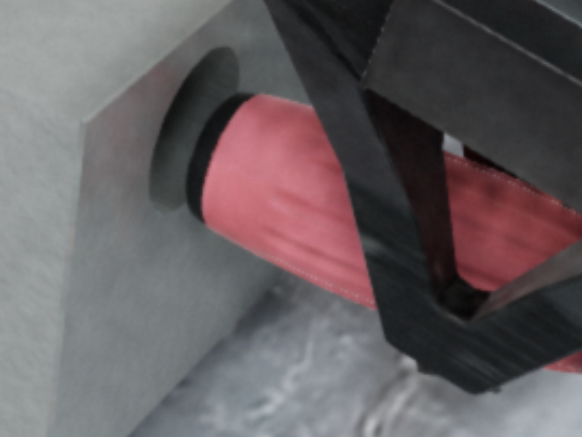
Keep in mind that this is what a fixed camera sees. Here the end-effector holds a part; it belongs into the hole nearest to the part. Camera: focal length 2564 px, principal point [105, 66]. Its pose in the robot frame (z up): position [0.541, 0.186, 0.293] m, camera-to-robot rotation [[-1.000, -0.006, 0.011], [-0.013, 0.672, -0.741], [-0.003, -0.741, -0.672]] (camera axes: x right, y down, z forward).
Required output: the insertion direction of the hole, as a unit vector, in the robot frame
[0.86, -0.51, 0.00]
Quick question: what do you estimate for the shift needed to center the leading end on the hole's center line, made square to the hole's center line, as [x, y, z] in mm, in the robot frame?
[-0.3, -0.5, 2.0]
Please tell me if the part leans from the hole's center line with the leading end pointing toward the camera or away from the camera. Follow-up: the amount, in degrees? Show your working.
Leading end at [208, 150]
30 mm back along its center line: [410, 230]
If it were straight, that would be at [408, 233]
The difference has a component of 0.0 px away from the camera
At about 2.05 px/mm, that's 0.0 / 2.05 = 0.0 mm
Its rear end leans asin(0.0 / 30) = 0° that way
Answer: 0°
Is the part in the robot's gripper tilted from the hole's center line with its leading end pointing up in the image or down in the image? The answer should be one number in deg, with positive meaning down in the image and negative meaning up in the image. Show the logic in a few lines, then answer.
Leading end at [208, 150]
30 mm back along its center line: [410, 230]
If it were straight, that would be at [408, 233]
The difference has a component of 3.5 px up in the image
At about 7.69 px/mm, that's 3.5 / 7.69 = 0.5 mm
Its rear end leans asin(0.5 / 30) = 1° that way, so its leading end points down in the image
Answer: 1
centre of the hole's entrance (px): [194, 130]
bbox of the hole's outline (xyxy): [148, 46, 239, 213]
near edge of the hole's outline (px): [164, 117]
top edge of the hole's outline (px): [229, 47]
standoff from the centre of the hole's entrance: 2.5 mm
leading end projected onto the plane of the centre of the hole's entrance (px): [192, 143]
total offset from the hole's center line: 2.1 mm
